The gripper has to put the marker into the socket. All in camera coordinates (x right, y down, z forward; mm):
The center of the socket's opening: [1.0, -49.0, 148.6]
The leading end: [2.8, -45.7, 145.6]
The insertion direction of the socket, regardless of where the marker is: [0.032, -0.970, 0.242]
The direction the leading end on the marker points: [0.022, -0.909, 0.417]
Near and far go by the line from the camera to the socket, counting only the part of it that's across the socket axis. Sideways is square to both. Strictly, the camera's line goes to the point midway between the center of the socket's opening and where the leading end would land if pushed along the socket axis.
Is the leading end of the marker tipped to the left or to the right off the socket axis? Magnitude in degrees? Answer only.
1° left
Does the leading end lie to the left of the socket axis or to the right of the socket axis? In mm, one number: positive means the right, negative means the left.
2
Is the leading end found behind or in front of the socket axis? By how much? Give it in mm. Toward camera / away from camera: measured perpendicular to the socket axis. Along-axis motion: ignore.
2 mm in front
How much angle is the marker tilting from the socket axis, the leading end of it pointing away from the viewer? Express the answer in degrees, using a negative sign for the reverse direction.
11
